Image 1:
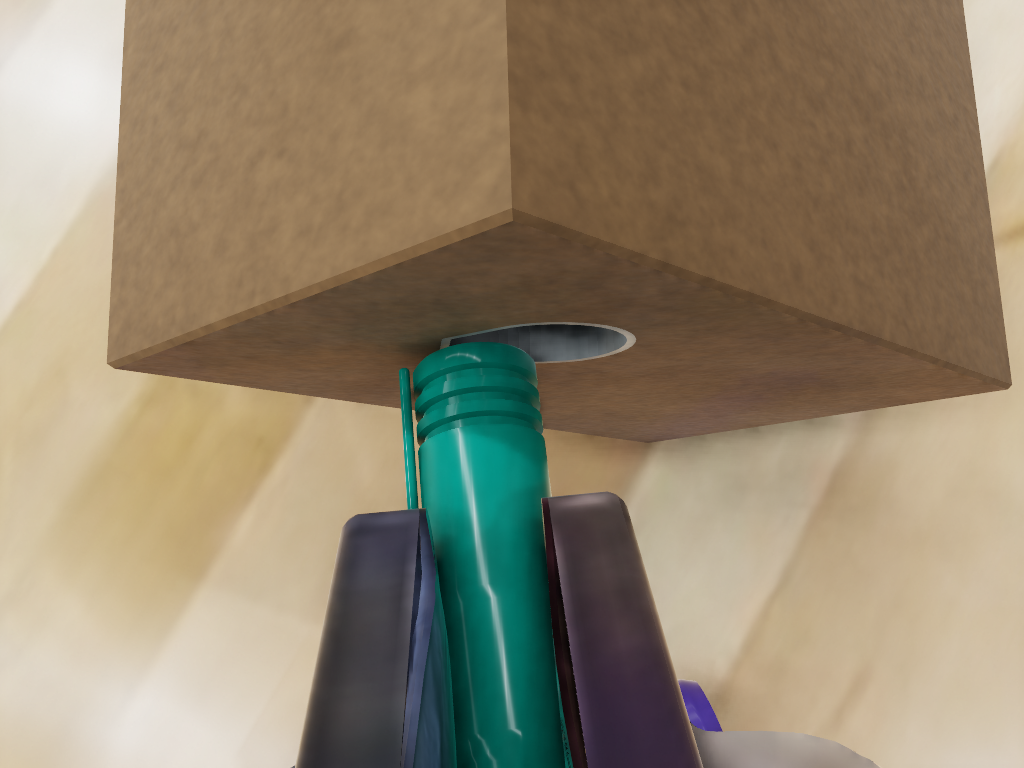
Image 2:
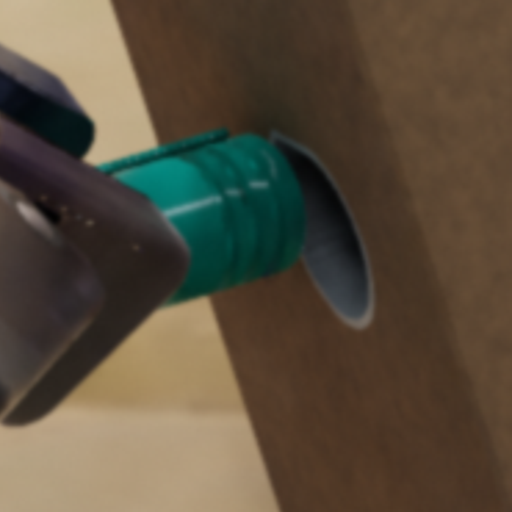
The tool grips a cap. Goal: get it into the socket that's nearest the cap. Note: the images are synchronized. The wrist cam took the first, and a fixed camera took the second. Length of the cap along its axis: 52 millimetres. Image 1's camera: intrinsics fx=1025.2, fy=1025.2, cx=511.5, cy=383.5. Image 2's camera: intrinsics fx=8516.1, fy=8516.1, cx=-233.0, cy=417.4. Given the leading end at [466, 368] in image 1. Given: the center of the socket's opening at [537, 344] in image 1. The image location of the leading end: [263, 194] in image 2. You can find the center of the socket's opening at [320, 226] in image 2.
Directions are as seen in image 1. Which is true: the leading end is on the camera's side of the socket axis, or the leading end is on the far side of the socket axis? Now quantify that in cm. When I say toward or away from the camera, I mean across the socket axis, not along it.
far side, 0.3 cm
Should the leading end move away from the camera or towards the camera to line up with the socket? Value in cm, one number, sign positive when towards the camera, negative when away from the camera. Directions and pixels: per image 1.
+0.3
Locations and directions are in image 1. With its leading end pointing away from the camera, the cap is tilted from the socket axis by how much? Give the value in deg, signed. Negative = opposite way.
+13
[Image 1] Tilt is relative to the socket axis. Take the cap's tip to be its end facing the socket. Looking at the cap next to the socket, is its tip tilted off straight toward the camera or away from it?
Its tip is tilted off away from the camera.
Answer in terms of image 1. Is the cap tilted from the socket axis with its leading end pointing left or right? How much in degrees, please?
left, 5 degrees
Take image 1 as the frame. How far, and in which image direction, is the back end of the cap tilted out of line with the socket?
5° to the right
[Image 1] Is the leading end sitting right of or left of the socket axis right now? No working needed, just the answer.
left
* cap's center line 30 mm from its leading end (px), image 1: [499, 683]
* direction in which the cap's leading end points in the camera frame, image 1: [-0.11, -0.91, 0.41]
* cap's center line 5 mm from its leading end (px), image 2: [215, 210]
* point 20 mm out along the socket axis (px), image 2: [107, 311]
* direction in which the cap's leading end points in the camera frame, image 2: [0.84, -0.27, 0.47]
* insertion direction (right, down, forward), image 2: [0.90, -0.36, 0.26]
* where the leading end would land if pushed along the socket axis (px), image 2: [280, 188]
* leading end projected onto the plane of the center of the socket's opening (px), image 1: [465, 352]
